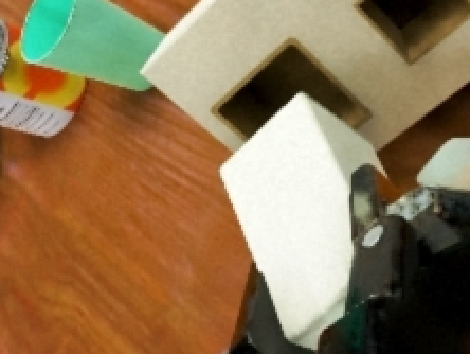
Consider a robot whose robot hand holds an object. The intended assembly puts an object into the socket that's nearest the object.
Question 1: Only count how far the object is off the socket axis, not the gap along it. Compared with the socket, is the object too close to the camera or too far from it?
Too far

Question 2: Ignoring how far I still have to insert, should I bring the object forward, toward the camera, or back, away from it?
I should bring it forward.

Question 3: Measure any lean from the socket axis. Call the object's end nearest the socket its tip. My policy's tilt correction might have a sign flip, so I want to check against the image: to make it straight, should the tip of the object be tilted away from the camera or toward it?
The tip should be tilted away from the camera.

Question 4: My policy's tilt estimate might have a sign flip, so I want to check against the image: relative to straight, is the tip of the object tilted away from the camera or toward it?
The tip is tilted toward the camera.

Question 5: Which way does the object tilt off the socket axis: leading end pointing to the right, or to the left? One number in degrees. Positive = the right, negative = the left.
-20

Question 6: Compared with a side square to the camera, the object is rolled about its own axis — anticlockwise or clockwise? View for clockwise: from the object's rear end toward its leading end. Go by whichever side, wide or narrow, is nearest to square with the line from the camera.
Anticlockwise

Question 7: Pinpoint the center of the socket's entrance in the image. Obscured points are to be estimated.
[291, 112]

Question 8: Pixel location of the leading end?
[297, 154]

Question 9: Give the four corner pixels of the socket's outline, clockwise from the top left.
[215, 110], [291, 42], [366, 115], [290, 175]

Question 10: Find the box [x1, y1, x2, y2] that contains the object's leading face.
[216, 88, 370, 210]

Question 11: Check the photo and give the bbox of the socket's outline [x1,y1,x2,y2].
[215, 42, 366, 175]

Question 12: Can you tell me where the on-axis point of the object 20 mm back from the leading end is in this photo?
[317, 200]

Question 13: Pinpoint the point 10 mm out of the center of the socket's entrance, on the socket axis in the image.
[289, 128]

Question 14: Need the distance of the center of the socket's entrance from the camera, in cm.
18.7 cm

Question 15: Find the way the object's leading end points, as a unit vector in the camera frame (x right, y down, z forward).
[-0.32, -0.54, 0.78]

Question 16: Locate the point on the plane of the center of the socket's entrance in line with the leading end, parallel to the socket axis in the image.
[299, 122]
